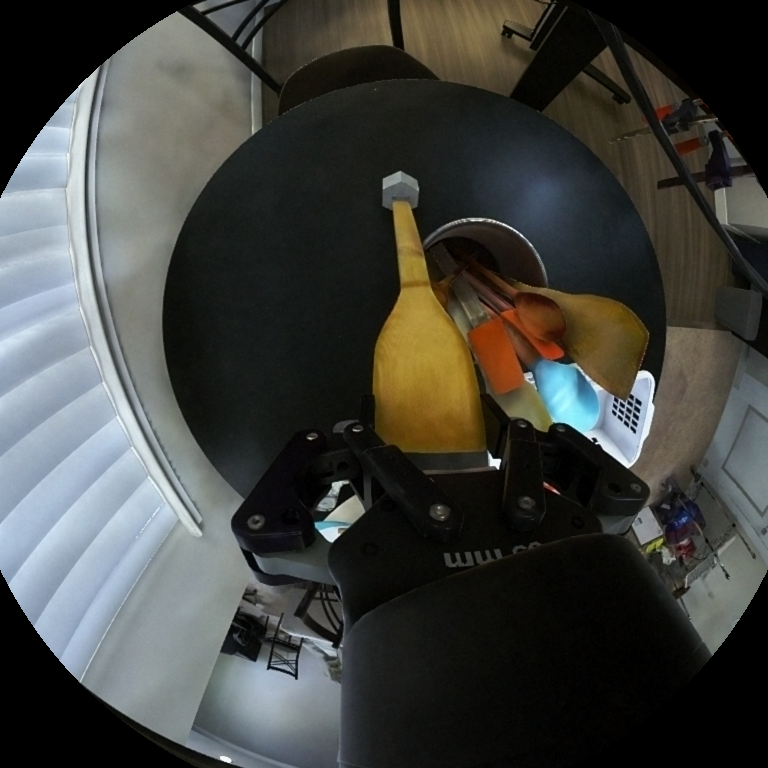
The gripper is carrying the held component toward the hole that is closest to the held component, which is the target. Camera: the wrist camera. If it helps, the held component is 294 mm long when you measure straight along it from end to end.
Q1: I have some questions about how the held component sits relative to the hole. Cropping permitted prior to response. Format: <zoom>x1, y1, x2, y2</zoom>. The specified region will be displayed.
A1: <zoom>360, 160, 460, 260</zoom>
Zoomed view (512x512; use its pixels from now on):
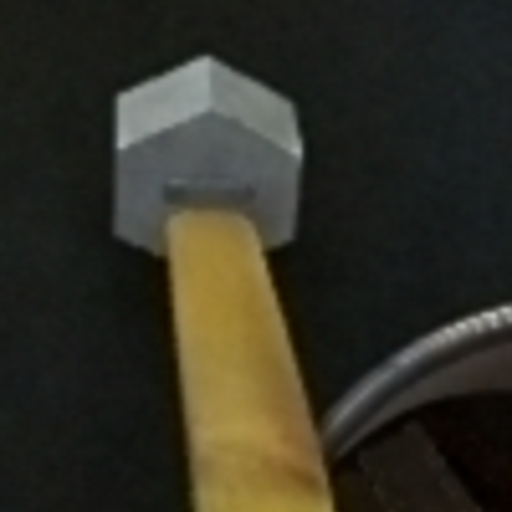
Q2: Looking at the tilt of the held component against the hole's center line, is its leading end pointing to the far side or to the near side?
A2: Far side
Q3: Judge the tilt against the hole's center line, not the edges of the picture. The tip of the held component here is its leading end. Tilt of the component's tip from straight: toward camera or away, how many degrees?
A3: Away, 7.8°
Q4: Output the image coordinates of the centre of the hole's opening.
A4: (207, 194)
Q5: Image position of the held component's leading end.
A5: (208, 219)
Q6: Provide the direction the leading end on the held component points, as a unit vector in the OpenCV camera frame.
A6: [-0.02, -0.85, 0.53]
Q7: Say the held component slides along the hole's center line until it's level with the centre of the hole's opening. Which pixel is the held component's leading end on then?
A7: (206, 193)
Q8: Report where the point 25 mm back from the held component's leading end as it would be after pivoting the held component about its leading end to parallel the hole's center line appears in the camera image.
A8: (212, 274)
